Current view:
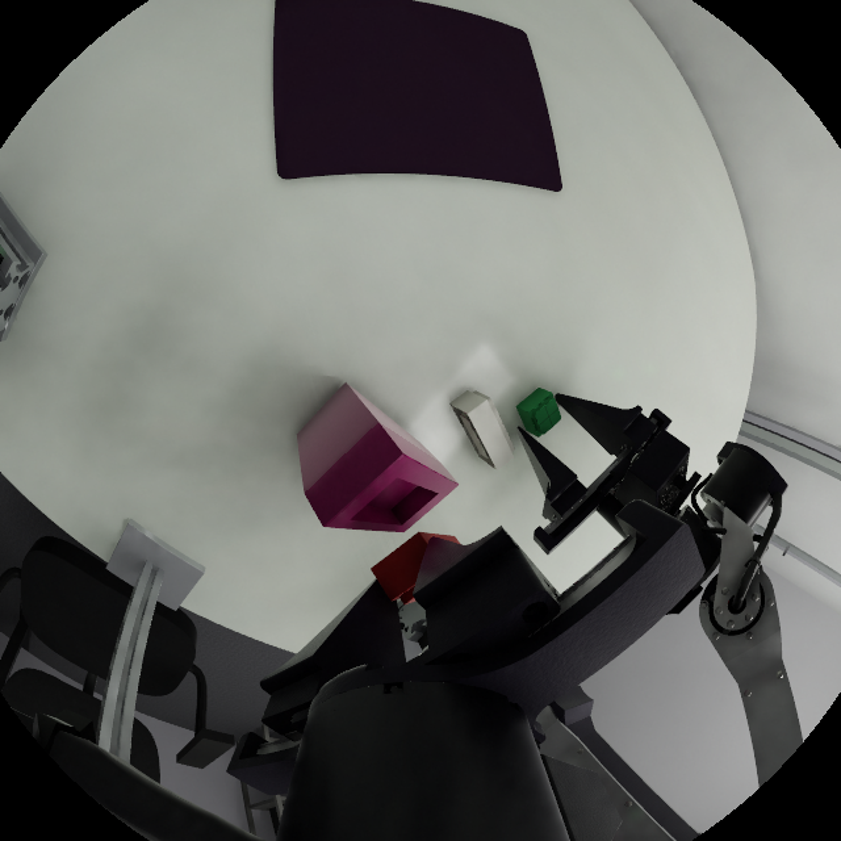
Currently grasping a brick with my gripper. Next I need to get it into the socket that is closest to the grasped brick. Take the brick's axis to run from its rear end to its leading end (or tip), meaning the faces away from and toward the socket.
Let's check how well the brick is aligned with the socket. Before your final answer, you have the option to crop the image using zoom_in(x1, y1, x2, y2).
zoom_in(280, 430, 510, 660)
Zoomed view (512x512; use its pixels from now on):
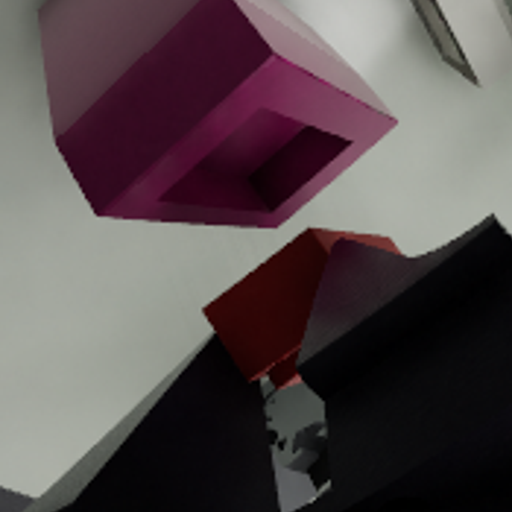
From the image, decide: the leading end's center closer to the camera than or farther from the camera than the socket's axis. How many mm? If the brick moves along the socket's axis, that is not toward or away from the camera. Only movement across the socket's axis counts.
Hard to tell from this view: probably between 0.0 mm and 10.0 mm farther. I'd look again from closer, or from another side.
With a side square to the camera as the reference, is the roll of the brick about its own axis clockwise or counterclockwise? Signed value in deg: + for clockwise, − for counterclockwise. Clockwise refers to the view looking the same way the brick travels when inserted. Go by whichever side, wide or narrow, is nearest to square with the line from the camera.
-18
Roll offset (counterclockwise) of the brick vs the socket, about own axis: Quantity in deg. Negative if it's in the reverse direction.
-1
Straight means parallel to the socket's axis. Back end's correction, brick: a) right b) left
a
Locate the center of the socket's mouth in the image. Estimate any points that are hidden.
(267, 168)
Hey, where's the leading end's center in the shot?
(307, 269)
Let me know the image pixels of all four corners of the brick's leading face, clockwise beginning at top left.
(199, 309), (308, 226), (389, 236), (306, 300)
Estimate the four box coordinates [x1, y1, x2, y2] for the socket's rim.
[155, 106, 353, 212]
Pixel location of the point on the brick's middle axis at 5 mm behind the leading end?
(318, 285)
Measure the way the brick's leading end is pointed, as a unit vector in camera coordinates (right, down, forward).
[-0.55, -0.67, 0.49]
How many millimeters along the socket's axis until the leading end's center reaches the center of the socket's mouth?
27.8 mm
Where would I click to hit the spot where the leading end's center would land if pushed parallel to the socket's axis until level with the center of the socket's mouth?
(246, 185)
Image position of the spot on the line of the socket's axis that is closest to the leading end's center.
(329, 252)
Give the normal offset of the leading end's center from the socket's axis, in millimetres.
7.3
